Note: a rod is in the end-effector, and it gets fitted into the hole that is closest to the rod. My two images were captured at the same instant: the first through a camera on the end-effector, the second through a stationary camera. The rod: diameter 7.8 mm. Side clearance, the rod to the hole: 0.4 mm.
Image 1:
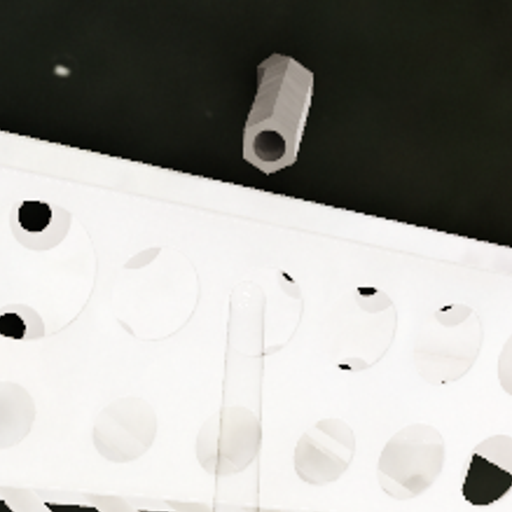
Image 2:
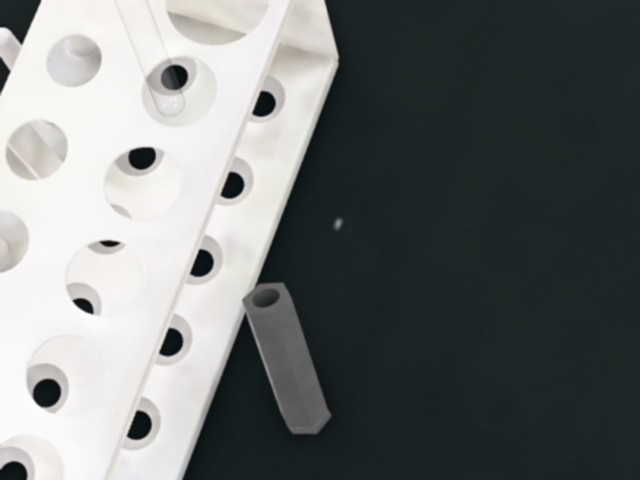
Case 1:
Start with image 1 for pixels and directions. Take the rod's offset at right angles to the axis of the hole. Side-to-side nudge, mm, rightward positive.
-5.0 mm
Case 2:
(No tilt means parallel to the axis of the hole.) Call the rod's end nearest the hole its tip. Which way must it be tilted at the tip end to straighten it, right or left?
right
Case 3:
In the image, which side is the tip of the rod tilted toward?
Left
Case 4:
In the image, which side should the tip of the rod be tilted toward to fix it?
Right
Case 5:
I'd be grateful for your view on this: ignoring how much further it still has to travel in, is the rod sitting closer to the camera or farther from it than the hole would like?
farther
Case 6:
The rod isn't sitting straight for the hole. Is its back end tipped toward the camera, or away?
Toward
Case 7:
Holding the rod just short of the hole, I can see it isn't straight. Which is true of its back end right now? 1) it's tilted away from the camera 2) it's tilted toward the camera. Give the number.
2
